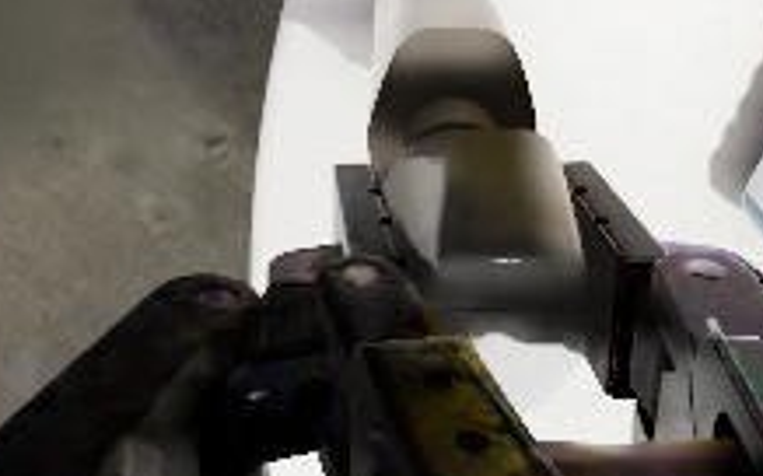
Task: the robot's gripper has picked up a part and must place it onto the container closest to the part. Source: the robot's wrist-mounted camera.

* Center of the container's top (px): (457, 167)
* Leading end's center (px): (466, 223)
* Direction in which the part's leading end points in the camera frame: [0.01, -0.71, 0.70]
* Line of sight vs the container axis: 24 degrees
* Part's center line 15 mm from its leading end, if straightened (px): (474, 268)
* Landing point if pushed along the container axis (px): (457, 177)
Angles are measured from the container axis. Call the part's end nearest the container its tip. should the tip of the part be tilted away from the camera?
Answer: yes
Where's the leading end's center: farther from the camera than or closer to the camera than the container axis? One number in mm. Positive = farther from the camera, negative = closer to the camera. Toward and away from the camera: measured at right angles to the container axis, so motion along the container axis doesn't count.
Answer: 1.9
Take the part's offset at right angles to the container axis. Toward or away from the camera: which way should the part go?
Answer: Toward the camera
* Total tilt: 27 degrees
